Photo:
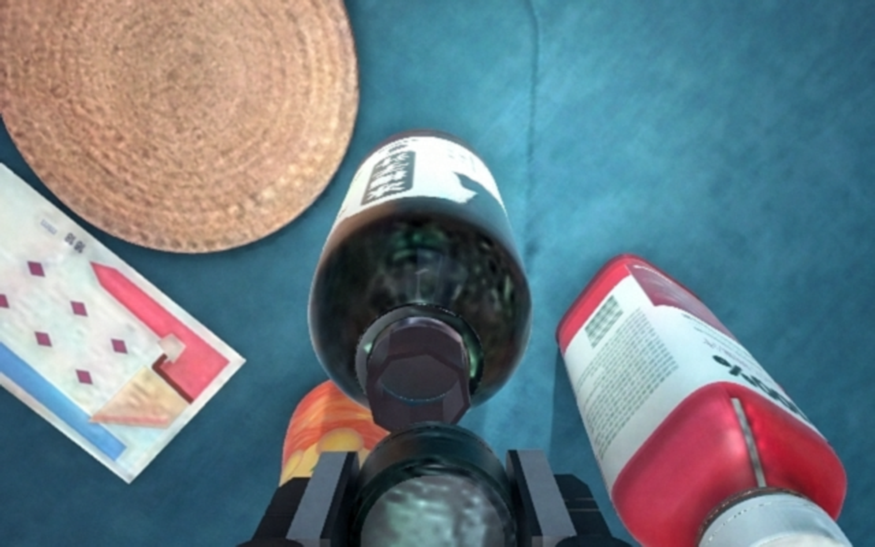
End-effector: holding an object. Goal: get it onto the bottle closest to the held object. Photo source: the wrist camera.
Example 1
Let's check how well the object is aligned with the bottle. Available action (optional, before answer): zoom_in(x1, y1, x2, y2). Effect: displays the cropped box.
zoom_in(200, 207, 540, 547)
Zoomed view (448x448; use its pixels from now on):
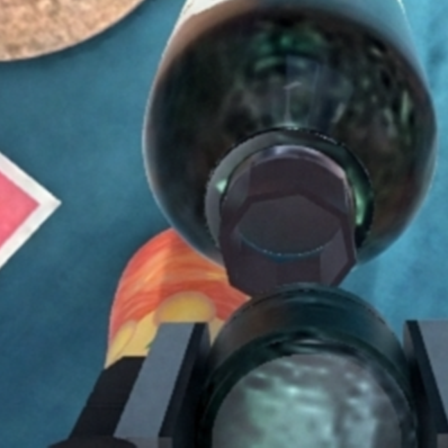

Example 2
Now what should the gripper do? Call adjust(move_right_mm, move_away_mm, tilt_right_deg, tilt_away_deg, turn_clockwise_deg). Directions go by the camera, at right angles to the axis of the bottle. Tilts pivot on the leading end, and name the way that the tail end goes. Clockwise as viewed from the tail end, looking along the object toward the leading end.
adjust(-3.2, -4.3, 0, 9, 0)
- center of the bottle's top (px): (287, 250)
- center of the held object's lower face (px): (306, 378)
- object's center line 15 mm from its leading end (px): (307, 429)
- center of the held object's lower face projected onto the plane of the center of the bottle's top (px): (305, 272)
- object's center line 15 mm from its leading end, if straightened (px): (306, 445)
